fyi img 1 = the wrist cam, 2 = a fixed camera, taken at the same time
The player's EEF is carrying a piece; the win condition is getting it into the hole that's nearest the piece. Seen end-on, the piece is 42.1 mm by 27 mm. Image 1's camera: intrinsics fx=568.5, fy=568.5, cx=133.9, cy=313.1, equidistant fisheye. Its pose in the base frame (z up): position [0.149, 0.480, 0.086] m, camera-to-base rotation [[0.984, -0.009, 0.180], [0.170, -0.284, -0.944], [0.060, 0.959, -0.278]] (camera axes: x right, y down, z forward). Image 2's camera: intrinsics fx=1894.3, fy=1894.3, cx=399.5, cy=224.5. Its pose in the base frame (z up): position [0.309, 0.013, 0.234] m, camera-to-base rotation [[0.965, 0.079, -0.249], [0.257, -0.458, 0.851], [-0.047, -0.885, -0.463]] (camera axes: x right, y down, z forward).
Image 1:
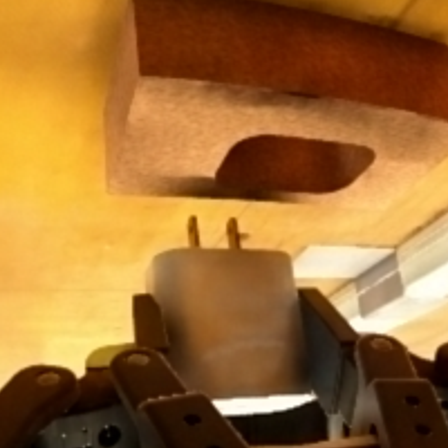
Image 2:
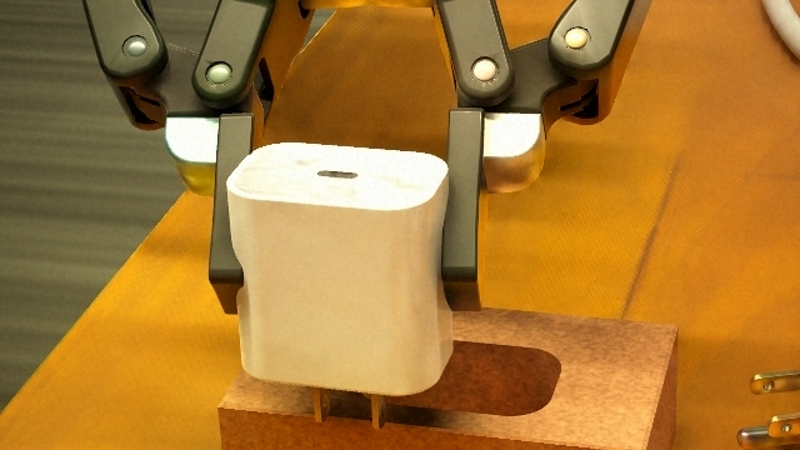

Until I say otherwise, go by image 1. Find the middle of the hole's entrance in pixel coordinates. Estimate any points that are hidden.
(296, 167)
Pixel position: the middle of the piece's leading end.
(211, 218)
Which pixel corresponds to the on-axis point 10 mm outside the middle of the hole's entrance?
(302, 199)
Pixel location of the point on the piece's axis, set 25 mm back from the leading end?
(221, 295)
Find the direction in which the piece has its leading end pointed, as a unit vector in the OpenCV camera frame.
[-0.07, -0.95, 0.30]
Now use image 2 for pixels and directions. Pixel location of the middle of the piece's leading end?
(351, 422)
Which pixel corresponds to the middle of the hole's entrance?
(459, 374)
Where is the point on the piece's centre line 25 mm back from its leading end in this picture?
(345, 318)
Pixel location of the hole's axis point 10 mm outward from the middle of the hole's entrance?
(458, 336)
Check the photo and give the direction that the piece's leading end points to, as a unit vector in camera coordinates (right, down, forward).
[0.04, 0.90, 0.44]
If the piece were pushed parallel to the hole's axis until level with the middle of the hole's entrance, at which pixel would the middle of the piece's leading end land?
(352, 435)
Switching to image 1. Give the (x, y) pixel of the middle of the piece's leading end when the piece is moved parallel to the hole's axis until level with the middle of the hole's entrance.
(210, 208)
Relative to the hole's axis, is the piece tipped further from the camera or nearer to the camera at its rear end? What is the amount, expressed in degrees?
1.5° nearer
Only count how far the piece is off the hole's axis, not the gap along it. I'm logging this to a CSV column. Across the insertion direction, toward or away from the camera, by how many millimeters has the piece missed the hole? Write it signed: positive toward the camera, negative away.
-18.0
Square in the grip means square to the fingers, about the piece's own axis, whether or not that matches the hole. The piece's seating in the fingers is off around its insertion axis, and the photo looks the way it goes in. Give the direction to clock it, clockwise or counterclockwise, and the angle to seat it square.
counterclockwise, 9.9°
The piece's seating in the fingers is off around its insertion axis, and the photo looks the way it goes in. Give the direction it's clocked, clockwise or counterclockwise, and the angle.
clockwise, 9.9°
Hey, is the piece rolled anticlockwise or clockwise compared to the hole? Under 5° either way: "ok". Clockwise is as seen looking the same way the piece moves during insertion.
ok
